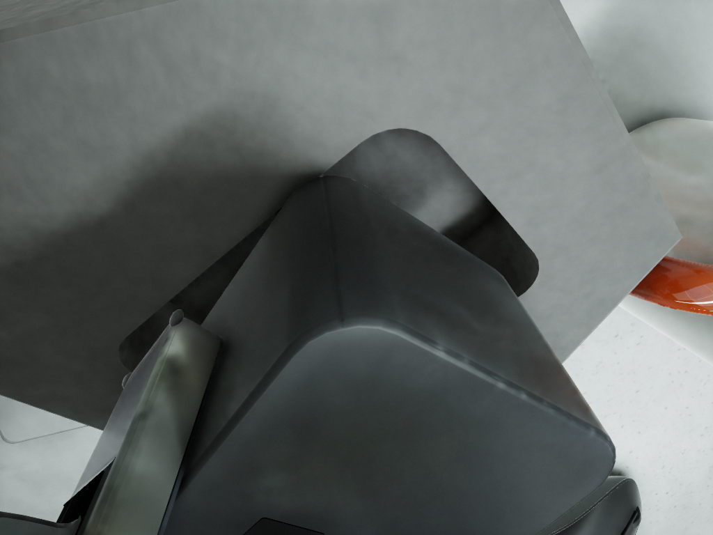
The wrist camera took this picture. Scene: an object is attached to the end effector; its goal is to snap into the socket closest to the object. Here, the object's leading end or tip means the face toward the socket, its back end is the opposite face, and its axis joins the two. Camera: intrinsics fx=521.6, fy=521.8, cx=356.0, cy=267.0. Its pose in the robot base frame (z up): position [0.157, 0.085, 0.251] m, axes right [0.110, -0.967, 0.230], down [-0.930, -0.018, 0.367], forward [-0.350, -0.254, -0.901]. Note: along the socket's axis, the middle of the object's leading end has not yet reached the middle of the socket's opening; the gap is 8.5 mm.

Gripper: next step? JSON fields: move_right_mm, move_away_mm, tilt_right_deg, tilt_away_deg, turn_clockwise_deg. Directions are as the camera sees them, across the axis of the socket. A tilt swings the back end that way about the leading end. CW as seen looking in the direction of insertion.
{"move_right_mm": 4.0, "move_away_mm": -5.7, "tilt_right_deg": 0, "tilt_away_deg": 12, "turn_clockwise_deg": 12}
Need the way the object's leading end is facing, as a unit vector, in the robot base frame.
[0.16, -0.10, -0.98]
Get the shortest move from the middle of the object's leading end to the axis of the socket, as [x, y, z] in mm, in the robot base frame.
[5.9, -2.8, 2.4]
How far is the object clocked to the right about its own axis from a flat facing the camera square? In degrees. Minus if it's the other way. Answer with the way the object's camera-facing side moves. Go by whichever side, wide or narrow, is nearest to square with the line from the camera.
36
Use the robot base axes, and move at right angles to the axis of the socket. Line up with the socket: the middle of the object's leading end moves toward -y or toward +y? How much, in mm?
-y, 2.8 mm
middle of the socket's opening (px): [326, 317]
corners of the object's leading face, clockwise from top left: [318, 152], [524, 286], [307, 509], [116, 445]
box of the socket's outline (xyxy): [98, 103, 554, 437]
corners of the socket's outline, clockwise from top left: [98, 358], [406, 103], [554, 276], [281, 437]
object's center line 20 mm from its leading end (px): [316, 449]
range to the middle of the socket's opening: 10.8 cm
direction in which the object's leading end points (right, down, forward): [-0.11, -0.51, 0.85]
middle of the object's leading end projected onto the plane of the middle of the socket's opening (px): [309, 336]
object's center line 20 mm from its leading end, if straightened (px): [319, 464]
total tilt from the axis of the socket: 12°
